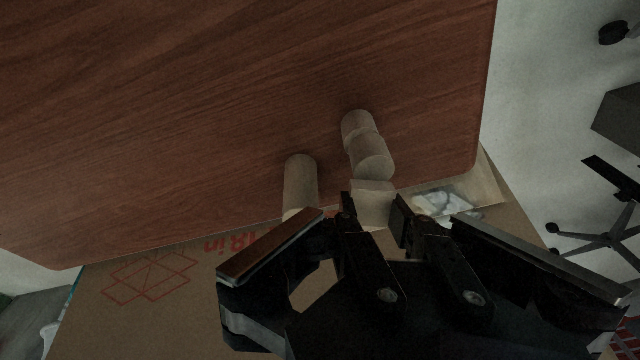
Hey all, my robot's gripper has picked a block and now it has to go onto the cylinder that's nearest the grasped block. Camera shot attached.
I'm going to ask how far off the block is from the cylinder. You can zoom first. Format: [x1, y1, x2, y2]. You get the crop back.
[310, 130, 430, 250]
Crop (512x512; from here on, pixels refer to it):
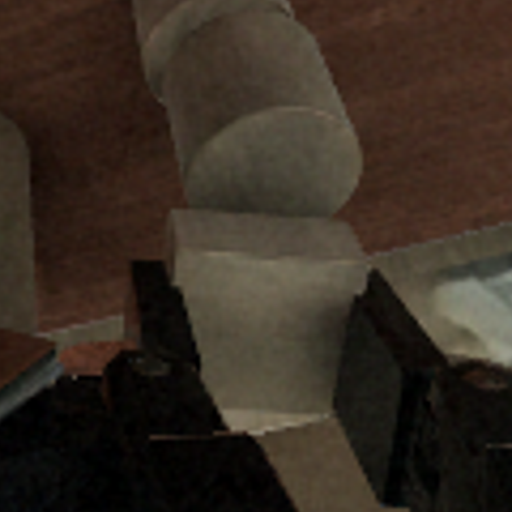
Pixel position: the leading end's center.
[245, 289]
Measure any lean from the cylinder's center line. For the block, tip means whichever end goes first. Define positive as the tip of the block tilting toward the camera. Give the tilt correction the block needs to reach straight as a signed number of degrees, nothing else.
15.1
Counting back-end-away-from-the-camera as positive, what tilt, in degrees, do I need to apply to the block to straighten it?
15.1 degrees
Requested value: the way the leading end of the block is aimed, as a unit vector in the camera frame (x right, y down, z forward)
[0.03, -0.46, 0.89]
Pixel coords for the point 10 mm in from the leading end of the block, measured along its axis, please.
[254, 321]
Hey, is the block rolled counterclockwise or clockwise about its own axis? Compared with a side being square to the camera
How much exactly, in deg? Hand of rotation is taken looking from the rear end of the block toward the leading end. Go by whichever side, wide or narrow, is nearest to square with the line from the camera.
Clockwise, 21.7°
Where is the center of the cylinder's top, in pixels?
[274, 181]
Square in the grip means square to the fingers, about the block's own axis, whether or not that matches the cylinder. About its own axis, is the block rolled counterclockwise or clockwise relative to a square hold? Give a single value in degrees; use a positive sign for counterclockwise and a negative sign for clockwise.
-1.6
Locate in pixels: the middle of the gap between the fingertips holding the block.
[245, 318]
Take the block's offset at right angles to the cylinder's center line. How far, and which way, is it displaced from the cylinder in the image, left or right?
9 mm left
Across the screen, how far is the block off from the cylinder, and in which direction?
9 mm to the left
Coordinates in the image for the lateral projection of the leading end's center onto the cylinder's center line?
[283, 210]
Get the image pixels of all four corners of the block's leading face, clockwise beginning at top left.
[167, 206], [350, 218], [317, 365], [148, 354]
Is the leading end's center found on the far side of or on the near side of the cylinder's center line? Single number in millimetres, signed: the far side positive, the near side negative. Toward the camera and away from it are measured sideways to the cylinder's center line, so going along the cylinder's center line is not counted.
16
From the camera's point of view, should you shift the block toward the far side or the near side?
The near side
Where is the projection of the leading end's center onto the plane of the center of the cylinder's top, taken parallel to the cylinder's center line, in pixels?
[238, 258]
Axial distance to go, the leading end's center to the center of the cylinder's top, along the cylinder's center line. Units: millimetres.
7 mm
